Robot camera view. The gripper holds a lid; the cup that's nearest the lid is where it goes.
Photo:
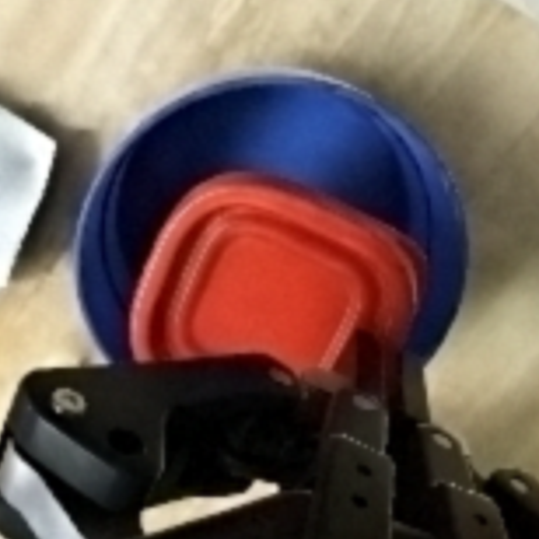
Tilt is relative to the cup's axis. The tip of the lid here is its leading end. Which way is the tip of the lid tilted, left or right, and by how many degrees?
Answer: Right, 10.4 degrees
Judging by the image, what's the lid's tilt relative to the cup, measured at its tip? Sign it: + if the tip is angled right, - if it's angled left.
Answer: 10.4°
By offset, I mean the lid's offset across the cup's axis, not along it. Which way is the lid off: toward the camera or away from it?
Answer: Away from the camera, 5 mm.
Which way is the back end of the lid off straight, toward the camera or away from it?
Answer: Toward the camera, by 5.9°.
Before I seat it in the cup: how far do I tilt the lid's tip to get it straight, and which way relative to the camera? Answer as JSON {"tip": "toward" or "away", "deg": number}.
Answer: {"tip": "toward", "deg": 5.9}
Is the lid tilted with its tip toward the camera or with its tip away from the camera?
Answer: It's tilted 5.9° with its tip away from the camera.
